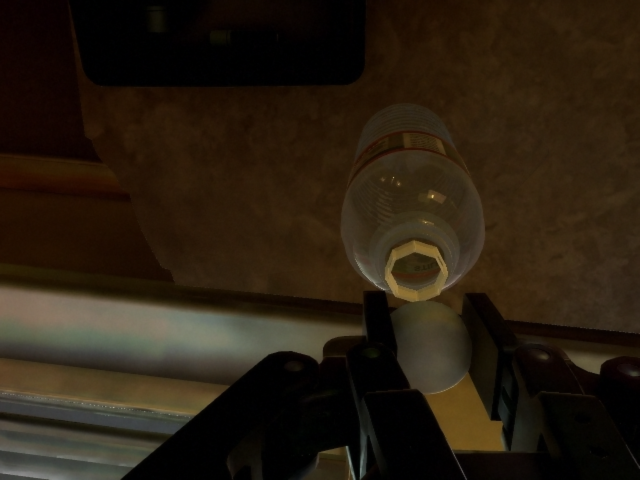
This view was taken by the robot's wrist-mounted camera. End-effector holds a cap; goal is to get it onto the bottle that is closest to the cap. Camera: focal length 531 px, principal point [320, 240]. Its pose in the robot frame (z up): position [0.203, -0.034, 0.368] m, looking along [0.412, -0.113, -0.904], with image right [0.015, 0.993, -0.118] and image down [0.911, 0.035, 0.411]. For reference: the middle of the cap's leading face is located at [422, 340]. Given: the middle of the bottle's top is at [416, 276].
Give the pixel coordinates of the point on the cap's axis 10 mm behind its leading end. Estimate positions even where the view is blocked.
[427, 356]
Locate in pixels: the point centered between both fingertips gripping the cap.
[421, 319]
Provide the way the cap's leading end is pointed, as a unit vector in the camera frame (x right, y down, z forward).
[0.03, -0.32, 0.95]
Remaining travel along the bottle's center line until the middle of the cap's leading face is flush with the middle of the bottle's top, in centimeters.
3.1 cm
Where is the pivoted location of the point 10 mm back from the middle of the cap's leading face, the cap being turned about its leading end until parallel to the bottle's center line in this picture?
[424, 359]
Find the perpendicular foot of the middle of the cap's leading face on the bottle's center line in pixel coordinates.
[420, 323]
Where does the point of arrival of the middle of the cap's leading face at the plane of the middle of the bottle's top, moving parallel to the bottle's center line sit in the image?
[417, 291]
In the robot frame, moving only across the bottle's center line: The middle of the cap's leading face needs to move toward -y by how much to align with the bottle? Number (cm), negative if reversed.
0.1
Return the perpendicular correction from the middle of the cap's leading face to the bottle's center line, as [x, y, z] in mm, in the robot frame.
[-6.3, -0.9, 0.0]
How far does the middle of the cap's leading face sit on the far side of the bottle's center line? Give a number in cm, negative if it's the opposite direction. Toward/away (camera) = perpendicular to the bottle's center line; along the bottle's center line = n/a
0.6
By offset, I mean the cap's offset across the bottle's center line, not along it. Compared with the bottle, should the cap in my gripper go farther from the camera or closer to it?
It should go closer to the camera.
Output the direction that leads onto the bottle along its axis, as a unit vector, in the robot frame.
[0.00, 0.00, -1.00]
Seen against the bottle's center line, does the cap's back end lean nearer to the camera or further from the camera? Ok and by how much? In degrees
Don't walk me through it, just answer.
5° nearer
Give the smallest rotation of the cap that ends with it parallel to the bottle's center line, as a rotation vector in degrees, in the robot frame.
[5, 6, 0]
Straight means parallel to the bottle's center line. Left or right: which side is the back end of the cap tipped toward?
Right
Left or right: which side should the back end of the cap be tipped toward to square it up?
Left
